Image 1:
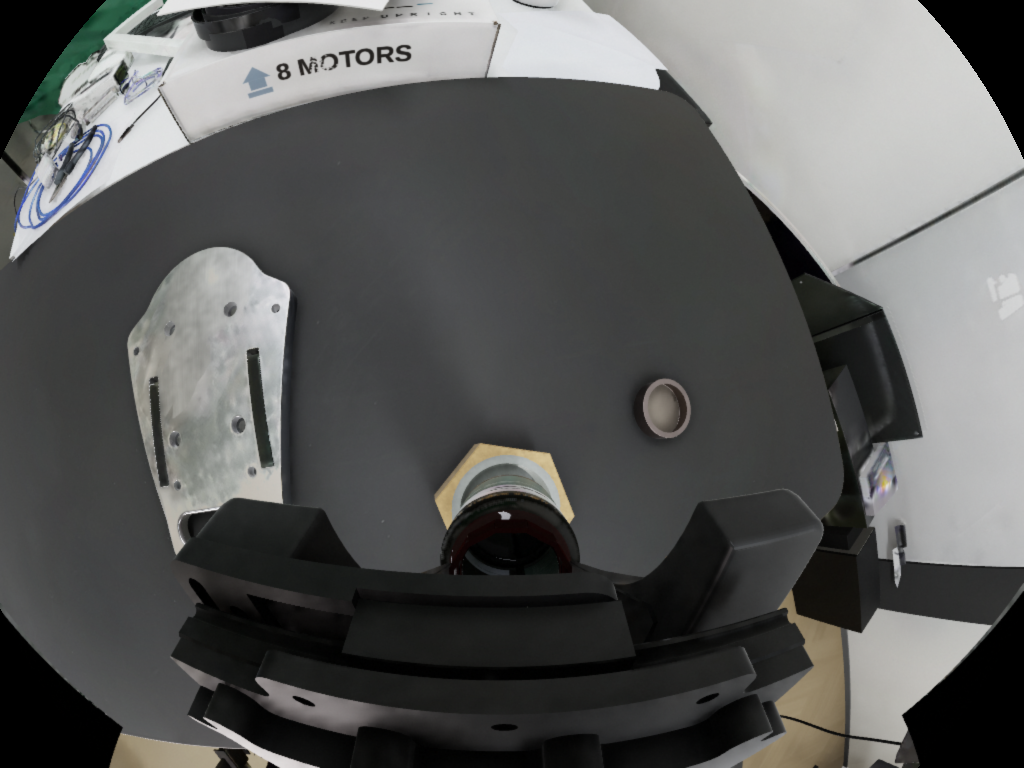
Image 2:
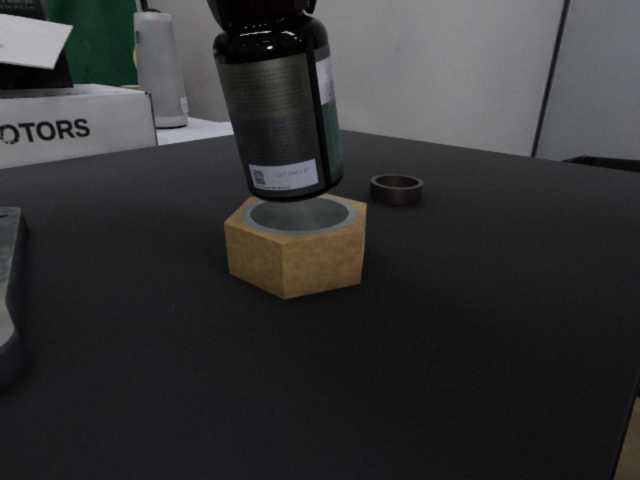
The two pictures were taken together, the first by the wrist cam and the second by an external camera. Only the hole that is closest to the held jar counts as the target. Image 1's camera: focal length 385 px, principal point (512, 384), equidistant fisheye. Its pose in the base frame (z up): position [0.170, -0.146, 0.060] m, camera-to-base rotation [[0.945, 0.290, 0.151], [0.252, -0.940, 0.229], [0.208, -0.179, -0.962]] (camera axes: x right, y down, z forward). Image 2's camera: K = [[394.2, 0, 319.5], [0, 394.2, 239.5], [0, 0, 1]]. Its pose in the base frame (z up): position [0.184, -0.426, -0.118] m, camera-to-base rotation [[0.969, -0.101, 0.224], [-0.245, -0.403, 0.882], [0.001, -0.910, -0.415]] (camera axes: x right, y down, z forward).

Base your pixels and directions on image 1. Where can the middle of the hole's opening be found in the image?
(507, 510)
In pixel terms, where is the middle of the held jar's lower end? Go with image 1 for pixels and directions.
(508, 520)
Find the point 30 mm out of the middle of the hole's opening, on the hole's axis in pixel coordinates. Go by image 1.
(516, 516)
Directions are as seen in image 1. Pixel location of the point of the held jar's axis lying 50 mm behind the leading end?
(509, 541)
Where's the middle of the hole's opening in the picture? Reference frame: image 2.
(299, 211)
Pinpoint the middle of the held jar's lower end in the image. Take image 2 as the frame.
(296, 183)
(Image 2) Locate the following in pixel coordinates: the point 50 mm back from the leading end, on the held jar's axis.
(282, 107)
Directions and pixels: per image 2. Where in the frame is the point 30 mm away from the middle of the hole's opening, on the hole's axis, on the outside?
(298, 169)
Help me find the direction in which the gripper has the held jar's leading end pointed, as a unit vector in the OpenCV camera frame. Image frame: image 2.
[0.14, 0.83, 0.54]
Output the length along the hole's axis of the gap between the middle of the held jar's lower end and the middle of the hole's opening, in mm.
22.2 mm
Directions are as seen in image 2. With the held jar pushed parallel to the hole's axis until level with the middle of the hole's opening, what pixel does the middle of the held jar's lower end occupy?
(297, 214)
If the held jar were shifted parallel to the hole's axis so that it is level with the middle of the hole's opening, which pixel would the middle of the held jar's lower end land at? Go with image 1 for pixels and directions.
(502, 515)
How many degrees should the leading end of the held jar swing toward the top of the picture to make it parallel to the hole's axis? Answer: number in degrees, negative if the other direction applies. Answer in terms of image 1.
-4
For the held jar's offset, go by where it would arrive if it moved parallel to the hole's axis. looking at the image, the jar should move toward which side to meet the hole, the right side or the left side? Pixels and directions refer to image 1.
the right side
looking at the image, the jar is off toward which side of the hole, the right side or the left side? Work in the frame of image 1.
the left side
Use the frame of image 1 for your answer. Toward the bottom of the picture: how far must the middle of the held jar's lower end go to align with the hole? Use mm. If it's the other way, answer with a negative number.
-3.8
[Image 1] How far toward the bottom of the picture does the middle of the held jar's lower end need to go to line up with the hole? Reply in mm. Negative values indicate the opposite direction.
-3.8
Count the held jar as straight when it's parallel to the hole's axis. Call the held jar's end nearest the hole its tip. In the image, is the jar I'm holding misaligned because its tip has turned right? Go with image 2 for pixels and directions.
Yes
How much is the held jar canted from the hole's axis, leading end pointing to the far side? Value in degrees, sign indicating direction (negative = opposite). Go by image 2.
8
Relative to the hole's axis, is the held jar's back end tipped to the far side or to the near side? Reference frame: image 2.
near side
